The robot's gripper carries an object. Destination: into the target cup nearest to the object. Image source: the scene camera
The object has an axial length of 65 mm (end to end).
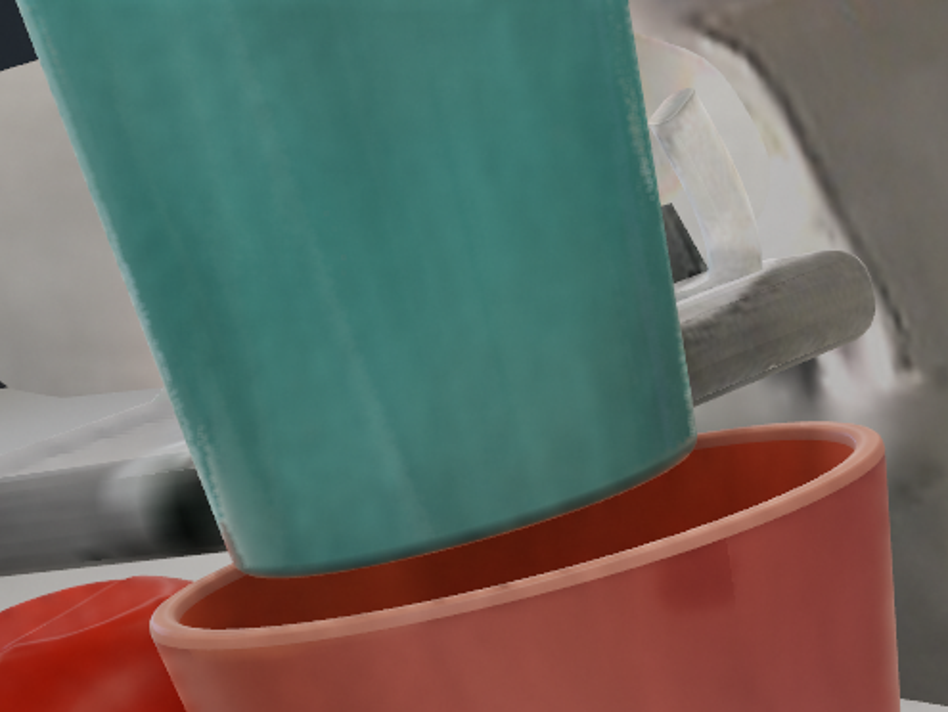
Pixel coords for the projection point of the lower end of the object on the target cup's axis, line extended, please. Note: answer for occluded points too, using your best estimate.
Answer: (505, 497)
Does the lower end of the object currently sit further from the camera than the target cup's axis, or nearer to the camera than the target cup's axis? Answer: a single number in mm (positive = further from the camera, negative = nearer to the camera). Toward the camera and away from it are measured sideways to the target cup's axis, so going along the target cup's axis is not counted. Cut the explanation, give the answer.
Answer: -2
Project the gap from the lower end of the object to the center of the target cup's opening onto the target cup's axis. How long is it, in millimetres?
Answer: 2 mm
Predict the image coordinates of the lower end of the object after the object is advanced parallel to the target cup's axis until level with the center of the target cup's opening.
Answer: (474, 535)
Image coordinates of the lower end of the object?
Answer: (468, 510)
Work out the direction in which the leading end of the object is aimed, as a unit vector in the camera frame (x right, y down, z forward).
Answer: [0.26, 0.95, 0.19]
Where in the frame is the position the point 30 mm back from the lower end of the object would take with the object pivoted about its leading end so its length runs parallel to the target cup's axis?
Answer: (369, 127)
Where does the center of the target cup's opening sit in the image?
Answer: (511, 522)
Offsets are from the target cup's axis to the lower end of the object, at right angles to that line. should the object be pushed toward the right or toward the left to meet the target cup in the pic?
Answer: toward the right
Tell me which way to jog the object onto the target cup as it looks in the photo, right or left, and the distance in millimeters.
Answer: Right, 3 millimeters
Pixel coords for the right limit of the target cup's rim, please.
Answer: (852, 434)
